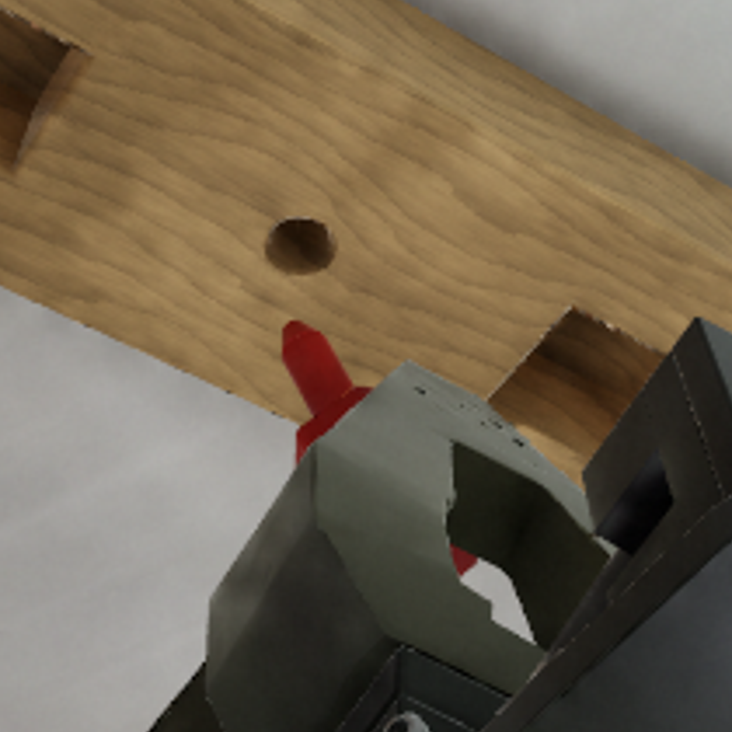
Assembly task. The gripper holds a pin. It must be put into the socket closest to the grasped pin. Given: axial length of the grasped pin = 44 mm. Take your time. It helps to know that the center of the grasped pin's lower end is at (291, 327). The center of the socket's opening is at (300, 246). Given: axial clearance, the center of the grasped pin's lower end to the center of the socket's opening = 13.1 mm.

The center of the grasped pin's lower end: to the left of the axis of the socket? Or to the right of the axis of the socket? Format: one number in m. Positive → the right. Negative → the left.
-0.0002
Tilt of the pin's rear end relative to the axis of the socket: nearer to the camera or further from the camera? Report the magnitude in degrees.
0°
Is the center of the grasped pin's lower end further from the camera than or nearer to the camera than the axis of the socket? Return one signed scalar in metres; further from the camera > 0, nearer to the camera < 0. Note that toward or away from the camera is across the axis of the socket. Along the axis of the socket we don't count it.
0.0044
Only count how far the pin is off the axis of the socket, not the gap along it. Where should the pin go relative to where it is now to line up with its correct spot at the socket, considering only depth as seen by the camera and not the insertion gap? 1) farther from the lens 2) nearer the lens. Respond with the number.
2
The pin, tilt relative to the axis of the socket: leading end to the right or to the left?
Left
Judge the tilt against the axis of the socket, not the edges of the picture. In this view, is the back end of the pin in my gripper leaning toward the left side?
No
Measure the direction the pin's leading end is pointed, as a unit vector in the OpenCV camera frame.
[-0.42, -0.50, 0.76]
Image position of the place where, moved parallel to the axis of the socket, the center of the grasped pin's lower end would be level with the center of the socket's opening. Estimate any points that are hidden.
(296, 269)
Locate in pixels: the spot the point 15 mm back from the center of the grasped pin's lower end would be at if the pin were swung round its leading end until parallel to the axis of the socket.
(285, 401)
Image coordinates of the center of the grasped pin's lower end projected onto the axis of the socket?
(295, 303)
